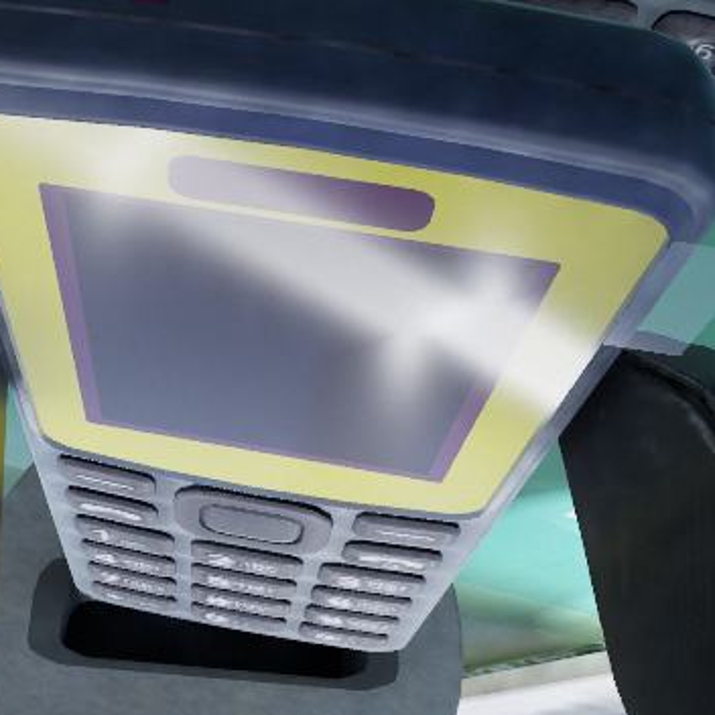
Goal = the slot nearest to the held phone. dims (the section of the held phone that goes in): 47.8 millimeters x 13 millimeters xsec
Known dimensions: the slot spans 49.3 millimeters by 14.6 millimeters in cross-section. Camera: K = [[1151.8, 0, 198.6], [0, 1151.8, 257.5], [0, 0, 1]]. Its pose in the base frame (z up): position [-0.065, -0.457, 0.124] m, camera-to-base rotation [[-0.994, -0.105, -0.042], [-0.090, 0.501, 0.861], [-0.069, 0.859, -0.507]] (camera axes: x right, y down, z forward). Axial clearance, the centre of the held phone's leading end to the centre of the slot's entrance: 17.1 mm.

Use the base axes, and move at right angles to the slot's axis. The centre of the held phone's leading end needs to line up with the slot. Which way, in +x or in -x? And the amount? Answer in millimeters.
+x, 1.9 mm

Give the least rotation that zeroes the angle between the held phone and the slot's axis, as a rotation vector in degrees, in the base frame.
[0, 0, -5]

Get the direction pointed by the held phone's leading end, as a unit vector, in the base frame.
[-0.08, 1.00, 0.00]

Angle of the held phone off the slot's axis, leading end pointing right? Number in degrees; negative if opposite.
5

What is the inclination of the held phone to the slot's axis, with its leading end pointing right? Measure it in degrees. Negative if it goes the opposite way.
5

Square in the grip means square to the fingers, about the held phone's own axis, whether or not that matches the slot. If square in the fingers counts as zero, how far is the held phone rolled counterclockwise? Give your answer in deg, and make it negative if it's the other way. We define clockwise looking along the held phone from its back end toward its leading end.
-11

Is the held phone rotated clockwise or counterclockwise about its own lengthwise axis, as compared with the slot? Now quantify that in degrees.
clockwise, 7 deg

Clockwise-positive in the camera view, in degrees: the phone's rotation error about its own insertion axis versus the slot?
7°

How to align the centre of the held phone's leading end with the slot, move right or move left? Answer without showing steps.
left

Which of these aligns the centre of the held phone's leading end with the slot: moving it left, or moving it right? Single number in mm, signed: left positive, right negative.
1.9
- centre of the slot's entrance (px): (216,621)
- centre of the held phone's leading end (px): (241,595)
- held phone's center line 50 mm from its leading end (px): (258,480)
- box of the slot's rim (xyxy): [59, 566, 367, 678]
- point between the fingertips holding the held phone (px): (267,333)
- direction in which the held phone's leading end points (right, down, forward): [-0.01, 0.51, 0.86]
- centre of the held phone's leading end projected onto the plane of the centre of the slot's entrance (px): (228,622)
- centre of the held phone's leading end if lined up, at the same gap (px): (228,594)
